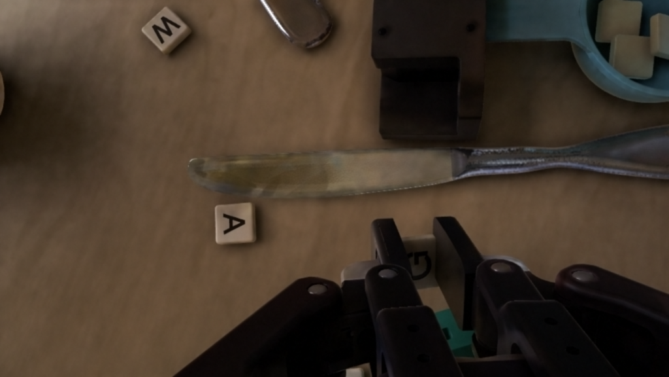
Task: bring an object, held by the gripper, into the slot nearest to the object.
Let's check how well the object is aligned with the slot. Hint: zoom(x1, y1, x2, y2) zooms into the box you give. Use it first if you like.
zoom(340, 217, 500, 377)
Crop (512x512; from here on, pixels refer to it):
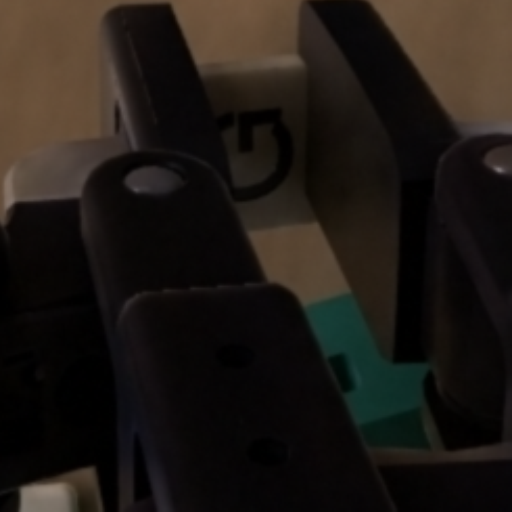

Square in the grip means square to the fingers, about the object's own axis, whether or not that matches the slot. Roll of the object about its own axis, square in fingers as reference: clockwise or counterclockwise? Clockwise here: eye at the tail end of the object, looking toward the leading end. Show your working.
Across its leading end, its midline runs from [155, 237] to [319, 217]
Square in the fingers, that would run from [153, 233] to [322, 221]
So it's rolled about 7° counterclockwise
Answer: Counterclockwise

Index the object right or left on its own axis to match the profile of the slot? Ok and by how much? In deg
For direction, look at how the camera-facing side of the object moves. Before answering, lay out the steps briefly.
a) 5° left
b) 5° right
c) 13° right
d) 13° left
Across its leading end, its midline runs from [155, 237] to [319, 217]
Matched to the slot, that would run from [153, 234] to [321, 220]
So it's rolled about 5° right
Answer: a

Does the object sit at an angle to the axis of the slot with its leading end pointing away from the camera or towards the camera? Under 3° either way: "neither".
Towards

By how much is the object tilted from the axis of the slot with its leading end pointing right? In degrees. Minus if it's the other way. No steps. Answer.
-13

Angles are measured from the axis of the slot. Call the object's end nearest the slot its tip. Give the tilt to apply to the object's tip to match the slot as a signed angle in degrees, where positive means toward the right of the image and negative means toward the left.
+13°

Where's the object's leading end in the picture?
[237, 227]

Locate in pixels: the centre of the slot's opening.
[267, 395]

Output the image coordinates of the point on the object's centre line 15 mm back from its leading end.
[234, 100]

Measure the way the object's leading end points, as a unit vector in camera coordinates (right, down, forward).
[0.06, 0.97, 0.24]

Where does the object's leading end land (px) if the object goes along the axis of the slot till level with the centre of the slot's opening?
[284, 393]

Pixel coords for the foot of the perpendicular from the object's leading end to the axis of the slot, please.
[219, 230]

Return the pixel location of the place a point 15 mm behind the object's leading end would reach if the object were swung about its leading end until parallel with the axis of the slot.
[204, 108]
